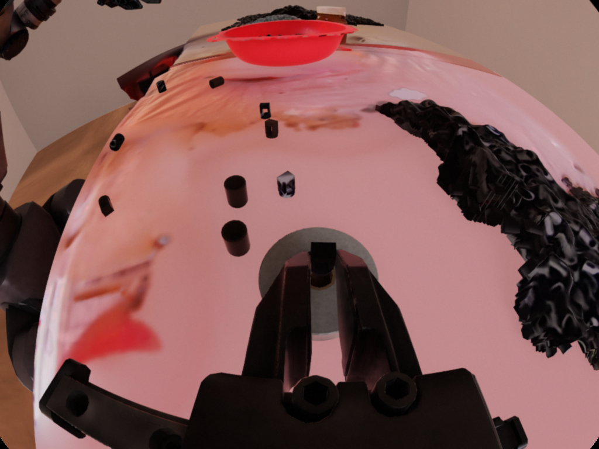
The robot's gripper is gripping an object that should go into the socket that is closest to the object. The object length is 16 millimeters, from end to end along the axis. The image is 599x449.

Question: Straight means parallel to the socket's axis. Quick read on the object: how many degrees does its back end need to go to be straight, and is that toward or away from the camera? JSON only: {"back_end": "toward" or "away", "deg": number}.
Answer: {"back_end": "away", "deg": 8}

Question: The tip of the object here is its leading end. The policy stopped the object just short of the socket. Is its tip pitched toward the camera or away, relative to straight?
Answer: Its tip is pitched away from the camera.

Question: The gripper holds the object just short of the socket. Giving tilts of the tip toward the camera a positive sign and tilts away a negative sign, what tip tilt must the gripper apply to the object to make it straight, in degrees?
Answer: +8°

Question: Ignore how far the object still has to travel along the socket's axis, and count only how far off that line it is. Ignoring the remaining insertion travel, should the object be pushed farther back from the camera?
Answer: Yes.

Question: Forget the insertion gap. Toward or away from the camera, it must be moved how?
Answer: Away from the camera
